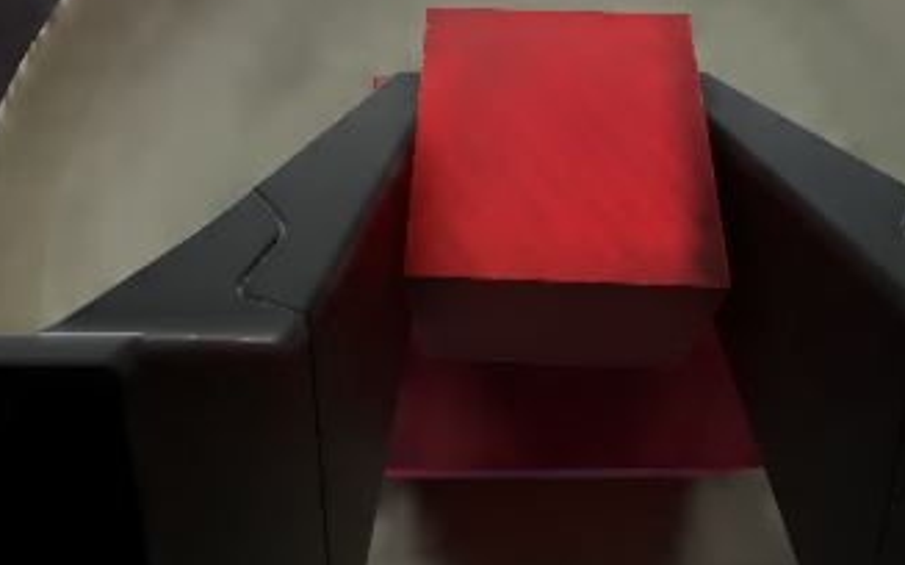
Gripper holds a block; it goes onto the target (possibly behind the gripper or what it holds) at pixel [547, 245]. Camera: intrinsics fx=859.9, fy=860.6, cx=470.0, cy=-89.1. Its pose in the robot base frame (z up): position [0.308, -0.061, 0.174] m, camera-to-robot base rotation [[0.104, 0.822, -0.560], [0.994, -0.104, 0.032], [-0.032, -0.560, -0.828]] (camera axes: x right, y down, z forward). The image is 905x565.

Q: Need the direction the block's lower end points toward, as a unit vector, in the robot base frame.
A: [0.12, -0.03, -0.99]
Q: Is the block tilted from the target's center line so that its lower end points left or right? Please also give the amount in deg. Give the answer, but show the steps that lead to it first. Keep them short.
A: Lower end at (546, 239)
20 mm back along its center line: (555, 172)
If it were straight, that would be at (553, 194)
The difference has a component of 3.4 px right
At about 9.1 px/mm, that's 3.4 / 9.1 = 0.4 mm
Its rear end leans asin(0.4 / 20) = 1° that way, so its lower end points left
So: left, 1°
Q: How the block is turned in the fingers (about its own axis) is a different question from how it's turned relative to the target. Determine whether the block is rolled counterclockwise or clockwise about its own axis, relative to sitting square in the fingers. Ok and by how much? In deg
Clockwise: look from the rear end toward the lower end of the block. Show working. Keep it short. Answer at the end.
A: Across its lower end, its midline runs from (430, 235) to (663, 243)
Square in the fingers, that would run from (430, 239) to (662, 239)
So it's rolled about 2° clockwise
So: clockwise, 2°
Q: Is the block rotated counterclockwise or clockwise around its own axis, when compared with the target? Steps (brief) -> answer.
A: Across its lower end, its midline runs from (430, 235) to (663, 243)
Matched to the target, that would run from (430, 240) to (662, 238)
So it's rolled about 2° clockwise
So: clockwise
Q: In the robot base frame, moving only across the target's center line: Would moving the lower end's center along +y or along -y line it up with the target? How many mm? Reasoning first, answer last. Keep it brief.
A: Move right ≈ 0.4 mm, along [0.10, 0.99, 0.00]
Move toward the bottom of the picture ≈ -0.3 mm, along [0.99, -0.10, 0.00]
y: 0.4 × 0.99 + -0.3 × -0.1 = 0.4 mm
So: +y, 0.4 mm
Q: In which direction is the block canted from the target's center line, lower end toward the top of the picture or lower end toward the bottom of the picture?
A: down
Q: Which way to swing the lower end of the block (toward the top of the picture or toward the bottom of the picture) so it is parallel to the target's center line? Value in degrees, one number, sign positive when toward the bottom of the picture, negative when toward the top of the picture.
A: -7
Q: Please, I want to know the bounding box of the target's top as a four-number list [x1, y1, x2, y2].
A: [346, 66, 774, 471]
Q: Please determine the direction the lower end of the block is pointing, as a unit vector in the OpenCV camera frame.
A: [0.01, 0.66, 0.75]
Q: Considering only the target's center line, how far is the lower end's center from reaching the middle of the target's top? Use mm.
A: Unclear from nearly end-on: probably 1 to 14 mm. A look from the side would help.
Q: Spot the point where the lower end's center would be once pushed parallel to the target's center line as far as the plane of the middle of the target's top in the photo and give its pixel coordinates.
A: (544, 247)
